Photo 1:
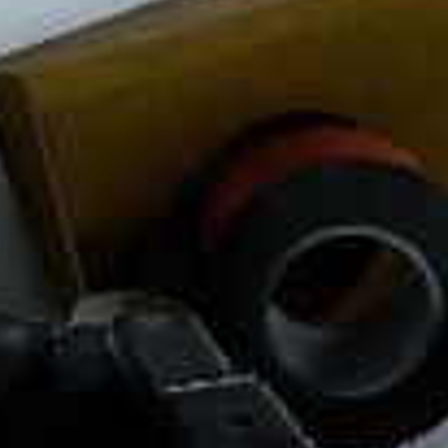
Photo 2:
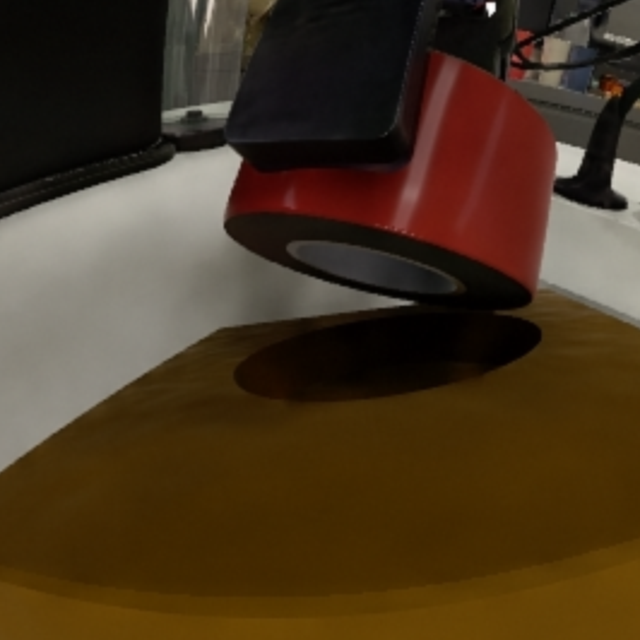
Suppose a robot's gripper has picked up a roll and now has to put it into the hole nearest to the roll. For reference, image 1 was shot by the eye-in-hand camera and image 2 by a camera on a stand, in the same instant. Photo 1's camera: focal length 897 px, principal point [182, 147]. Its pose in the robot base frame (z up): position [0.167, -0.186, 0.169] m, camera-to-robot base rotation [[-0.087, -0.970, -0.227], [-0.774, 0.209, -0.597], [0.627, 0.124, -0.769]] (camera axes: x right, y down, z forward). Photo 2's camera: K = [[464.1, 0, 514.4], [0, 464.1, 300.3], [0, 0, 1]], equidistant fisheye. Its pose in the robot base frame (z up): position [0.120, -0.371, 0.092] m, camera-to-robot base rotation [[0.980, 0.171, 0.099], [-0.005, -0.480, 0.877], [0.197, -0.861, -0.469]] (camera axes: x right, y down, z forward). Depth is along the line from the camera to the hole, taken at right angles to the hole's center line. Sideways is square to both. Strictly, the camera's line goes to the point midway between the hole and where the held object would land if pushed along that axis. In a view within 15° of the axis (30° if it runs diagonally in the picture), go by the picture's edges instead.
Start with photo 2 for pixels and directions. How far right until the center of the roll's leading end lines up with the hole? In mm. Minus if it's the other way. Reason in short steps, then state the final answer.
Leading end at [375, 272], hole at [385, 344]
Gap along the axis ≈ 12.9 mm
Pushed straight in, it lands at [385, 349]
Its miss has a component of 1.0 px left
Scale that way ≈ 5.84 px/mm
Offset = 1.0 / 5.84 = 0.2 mm
=> 0.2
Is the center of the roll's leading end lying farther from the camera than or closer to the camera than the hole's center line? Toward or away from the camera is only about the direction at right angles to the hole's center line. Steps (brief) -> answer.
Photo 2: leading end at [375, 272], hole at [385, 344]
Photo 1: leading end at [325, 260], hole at [281, 231]
Let g be the gap along the axis, d the offset away from photo 2's camera, and s the offset to the right in photo 2
s ≈ -0.2 mm
In photo 2 it looks 11.8 mm out along the axis: 0.97 g + 0.23 d = 11.8
In photo 1 it looks 2.9 mm across the axis (right is positive): -0.92 d + 0.38 s = 2.9
Solving: g = 12.9 mm, d = -3.2 mm
=> closer
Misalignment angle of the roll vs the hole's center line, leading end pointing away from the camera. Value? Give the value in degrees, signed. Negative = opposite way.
-16
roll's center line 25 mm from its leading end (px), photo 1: [349, 310]
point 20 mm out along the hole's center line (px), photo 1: [328, 287]
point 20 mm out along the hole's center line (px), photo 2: [371, 228]
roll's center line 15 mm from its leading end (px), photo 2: [397, 187]
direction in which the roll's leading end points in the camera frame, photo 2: [-0.18, 0.97, -0.19]
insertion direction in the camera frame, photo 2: [0.08, 0.98, 0.17]
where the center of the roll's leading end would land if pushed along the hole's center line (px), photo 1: [295, 226]
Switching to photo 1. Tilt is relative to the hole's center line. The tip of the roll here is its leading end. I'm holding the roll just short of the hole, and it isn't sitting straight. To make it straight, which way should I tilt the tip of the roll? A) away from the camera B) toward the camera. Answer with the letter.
B
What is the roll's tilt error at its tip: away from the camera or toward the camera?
The tip is off by 25° away from the camera.
